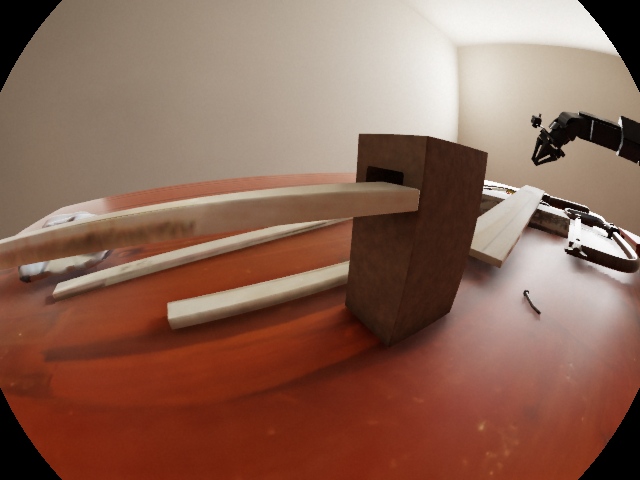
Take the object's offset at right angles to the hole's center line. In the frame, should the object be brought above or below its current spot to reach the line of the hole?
Above
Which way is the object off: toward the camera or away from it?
Toward the camera, 8.1 mm.
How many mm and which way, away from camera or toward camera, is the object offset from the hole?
8.1 mm toward the camera.
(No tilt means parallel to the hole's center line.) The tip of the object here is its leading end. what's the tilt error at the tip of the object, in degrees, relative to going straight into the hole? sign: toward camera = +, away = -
+3°
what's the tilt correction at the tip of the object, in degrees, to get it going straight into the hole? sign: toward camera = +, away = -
-3°
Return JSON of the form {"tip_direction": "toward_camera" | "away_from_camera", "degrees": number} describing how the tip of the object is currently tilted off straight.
{"tip_direction": "toward_camera", "degrees": 3}
